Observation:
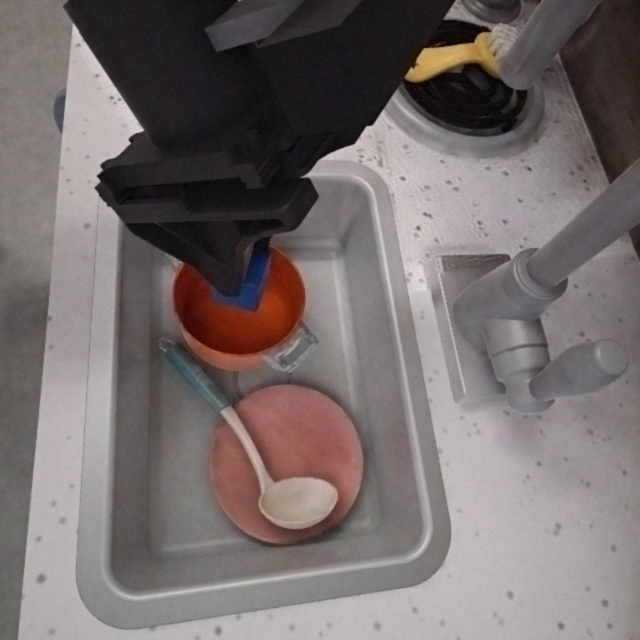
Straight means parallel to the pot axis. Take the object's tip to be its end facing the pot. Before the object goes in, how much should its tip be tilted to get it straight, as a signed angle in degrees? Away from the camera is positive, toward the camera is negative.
+8°
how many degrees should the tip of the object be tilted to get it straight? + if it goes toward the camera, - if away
-8°
